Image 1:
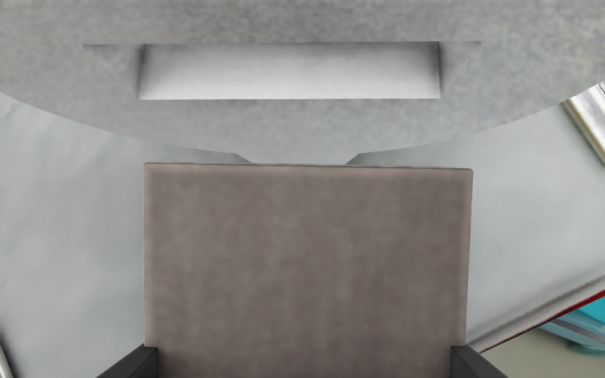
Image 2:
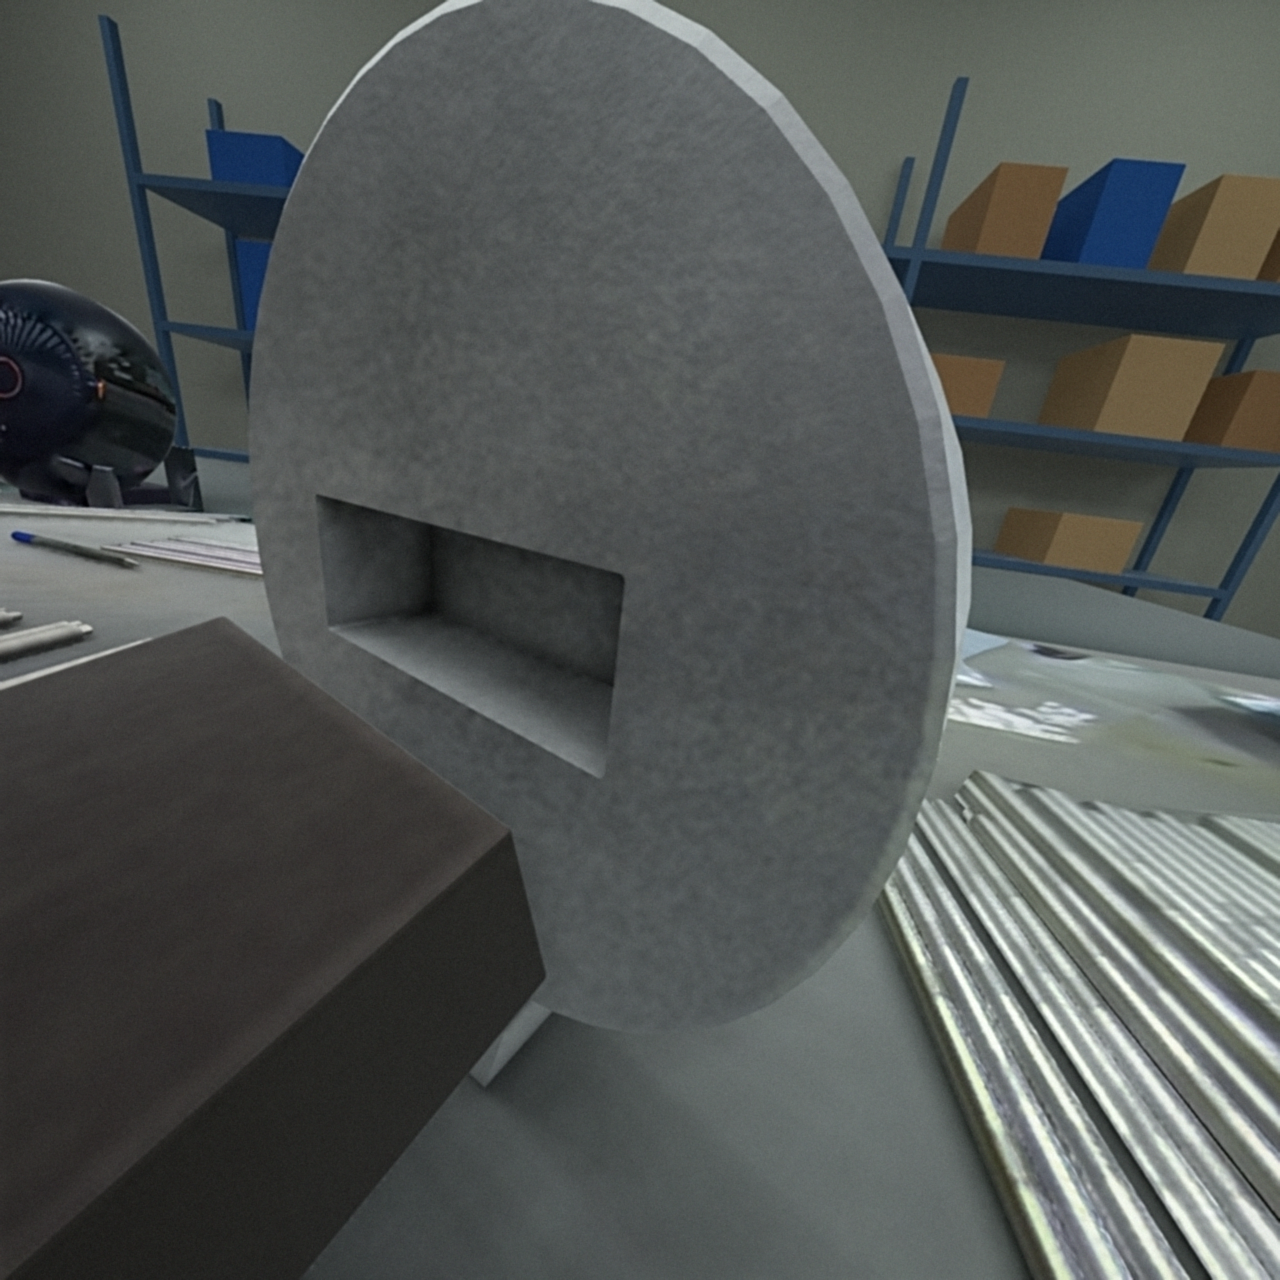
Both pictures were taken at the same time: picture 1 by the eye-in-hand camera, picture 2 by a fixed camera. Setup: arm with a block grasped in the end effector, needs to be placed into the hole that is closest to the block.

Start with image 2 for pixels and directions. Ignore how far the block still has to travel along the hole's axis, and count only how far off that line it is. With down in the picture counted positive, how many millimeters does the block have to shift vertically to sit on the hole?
-18 mm
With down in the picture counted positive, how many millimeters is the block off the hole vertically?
18 mm
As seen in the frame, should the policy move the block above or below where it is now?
Above
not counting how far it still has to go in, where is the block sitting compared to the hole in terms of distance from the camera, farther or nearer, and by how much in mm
farther, 4 mm
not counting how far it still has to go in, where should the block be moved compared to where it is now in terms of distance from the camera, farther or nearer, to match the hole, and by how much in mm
nearer, 4 mm
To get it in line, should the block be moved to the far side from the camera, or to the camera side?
To the camera side, 4 mm.
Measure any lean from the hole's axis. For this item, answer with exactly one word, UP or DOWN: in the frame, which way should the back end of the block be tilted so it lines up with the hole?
UP
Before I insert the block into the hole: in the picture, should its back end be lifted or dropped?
Lifted
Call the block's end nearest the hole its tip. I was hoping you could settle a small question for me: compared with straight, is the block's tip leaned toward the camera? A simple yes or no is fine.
Yes
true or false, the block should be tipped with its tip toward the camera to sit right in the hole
false
